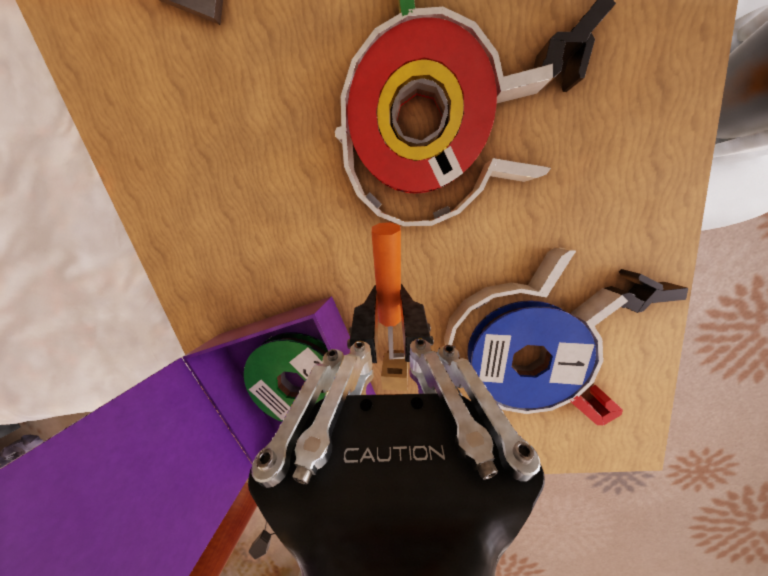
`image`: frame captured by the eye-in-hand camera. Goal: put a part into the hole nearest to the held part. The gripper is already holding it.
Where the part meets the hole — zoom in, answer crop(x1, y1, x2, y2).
crop(360, 290, 460, 390)
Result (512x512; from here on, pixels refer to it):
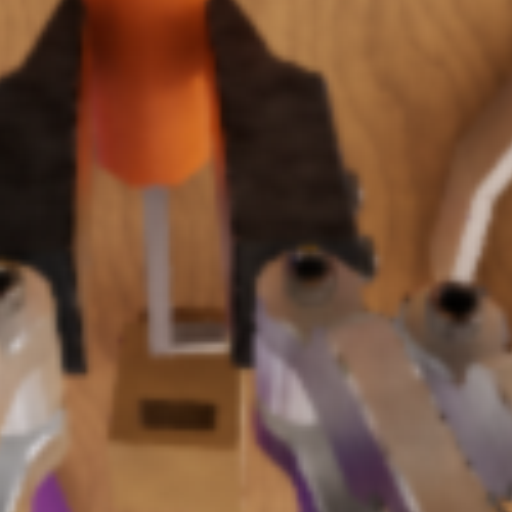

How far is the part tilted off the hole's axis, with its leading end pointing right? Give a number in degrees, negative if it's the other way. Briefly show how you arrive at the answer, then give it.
Leading end at (188, 342)
50 mm back along its center line: (184, 144)
If it were straight, that would be at (180, 135)
The difference has a component of 3.9 px right
At about 6.52 px/mm, that's 3.9 / 6.52 = 0.6 mm
Its rear end leans asin(0.6 / 50) = 1° that way, so its leading end points left
Answer: -1

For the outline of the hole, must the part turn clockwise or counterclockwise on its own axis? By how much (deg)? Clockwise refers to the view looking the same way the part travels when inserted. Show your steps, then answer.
Across its leading end, its midline runs from (149, 344) to (227, 340)
Matched to the hole, that would run from (149, 340) to (227, 344)
So it's rolled about 8° counterclockwise
Answer: clockwise, 8°
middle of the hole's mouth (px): (176, 414)
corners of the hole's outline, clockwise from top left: (138, 398), (217, 402), (216, 432), (135, 427)
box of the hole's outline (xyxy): [135, 398, 217, 432]
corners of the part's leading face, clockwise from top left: (148, 332), (226, 328), (229, 352), (149, 356)
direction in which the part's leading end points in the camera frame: [0.05, 0.79, 0.62]
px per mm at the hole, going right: 5.2
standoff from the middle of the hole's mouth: 25.7 mm
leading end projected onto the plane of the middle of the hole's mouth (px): (191, 428)
